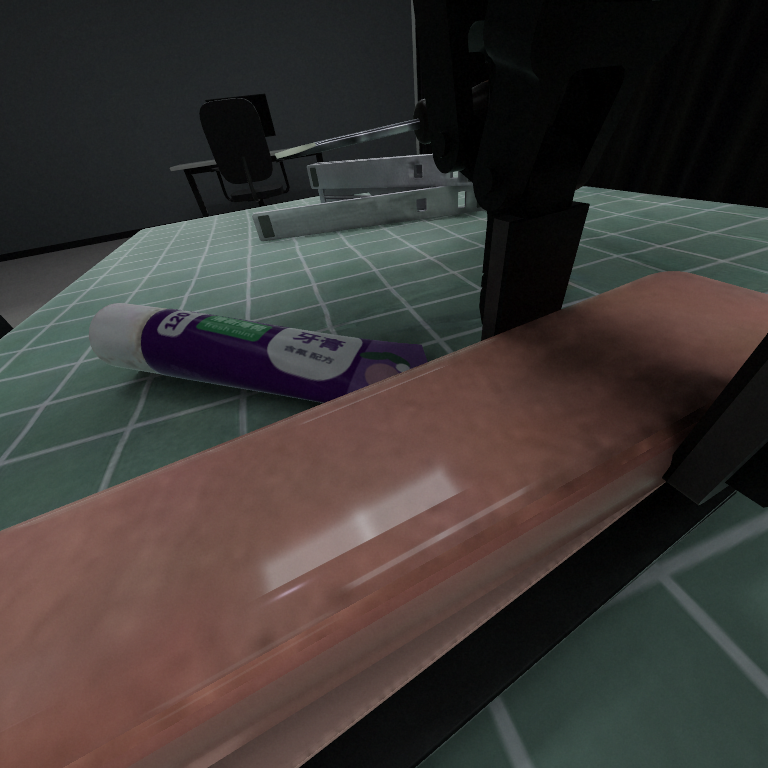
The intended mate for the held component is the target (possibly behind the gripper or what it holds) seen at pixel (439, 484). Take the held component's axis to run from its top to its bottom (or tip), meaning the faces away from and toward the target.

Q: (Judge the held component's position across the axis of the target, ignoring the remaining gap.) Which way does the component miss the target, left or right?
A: left
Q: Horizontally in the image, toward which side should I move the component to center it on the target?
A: The right.
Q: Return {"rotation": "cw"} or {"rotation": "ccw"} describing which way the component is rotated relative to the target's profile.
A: {"rotation": "cw"}
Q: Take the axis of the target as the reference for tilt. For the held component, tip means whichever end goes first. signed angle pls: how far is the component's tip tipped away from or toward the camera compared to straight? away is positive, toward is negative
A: +2°
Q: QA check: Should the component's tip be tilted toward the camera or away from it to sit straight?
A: The tip should be tilted 2° toward the camera.
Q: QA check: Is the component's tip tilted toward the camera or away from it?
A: The tip is tilted 2° away from the camera.
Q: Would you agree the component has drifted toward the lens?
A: Yes
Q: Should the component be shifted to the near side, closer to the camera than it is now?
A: No
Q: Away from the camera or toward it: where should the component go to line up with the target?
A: Away from it
